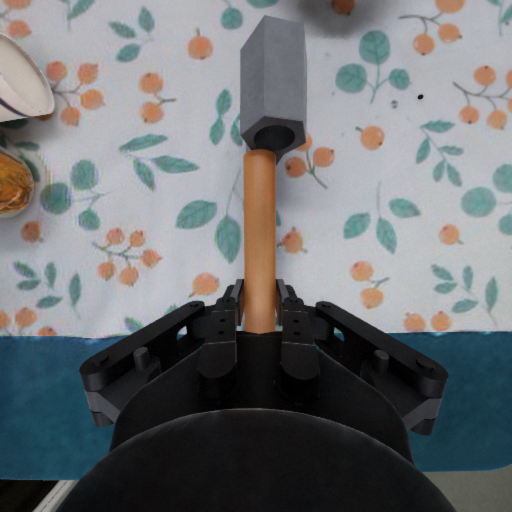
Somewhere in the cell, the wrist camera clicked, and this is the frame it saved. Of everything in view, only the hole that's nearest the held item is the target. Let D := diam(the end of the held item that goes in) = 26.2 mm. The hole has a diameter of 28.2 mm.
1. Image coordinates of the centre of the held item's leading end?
(259, 156)
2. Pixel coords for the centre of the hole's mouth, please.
(274, 139)
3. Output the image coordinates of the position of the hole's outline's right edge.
(295, 138)
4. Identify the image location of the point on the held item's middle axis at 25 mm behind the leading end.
(259, 189)
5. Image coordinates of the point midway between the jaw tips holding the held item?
(259, 292)
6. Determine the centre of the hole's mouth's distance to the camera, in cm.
14.7 cm
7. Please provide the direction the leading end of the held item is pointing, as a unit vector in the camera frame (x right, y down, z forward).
[-0.01, -0.99, -0.11]
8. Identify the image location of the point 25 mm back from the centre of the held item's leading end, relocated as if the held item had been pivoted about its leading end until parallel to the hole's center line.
(259, 188)
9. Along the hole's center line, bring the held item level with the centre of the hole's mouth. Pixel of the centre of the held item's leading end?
(259, 154)
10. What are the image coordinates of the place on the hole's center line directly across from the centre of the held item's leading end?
(274, 141)
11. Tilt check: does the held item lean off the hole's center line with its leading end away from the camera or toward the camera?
Toward
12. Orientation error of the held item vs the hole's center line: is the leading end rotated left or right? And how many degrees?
0.4 degrees left
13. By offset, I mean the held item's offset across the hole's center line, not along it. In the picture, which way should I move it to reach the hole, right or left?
right
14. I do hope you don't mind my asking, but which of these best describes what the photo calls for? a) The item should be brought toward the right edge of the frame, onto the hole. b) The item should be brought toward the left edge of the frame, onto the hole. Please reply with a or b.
a
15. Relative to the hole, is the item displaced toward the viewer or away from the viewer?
Away from the viewer
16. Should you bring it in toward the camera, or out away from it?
In toward the camera
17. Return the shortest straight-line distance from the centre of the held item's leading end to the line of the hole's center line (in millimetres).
20.9
